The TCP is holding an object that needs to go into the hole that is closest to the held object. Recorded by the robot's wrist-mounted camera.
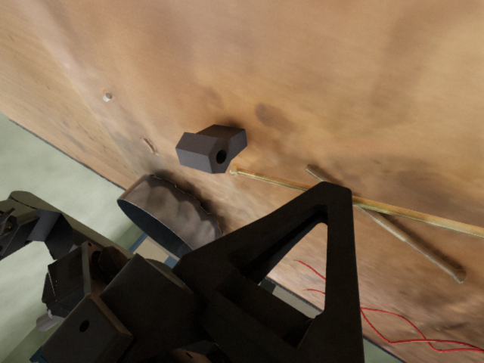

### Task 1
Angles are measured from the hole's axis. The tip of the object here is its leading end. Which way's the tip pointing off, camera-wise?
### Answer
Toward the camera.

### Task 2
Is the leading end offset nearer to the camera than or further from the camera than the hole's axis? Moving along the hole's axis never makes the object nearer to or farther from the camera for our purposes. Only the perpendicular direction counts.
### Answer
Further

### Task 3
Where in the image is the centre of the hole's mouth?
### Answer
[221, 156]

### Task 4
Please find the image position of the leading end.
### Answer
[233, 169]

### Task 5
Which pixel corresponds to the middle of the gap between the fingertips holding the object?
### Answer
[336, 191]

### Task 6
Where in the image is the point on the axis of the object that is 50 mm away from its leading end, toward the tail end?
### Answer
[315, 190]

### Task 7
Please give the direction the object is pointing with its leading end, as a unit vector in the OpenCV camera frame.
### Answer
[-0.84, -0.24, 0.49]

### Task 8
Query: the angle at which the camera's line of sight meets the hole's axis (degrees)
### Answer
52°

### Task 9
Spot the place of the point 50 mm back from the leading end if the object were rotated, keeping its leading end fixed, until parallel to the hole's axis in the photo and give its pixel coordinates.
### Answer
[313, 191]

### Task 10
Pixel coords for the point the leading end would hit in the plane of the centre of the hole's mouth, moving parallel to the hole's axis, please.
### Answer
[221, 166]
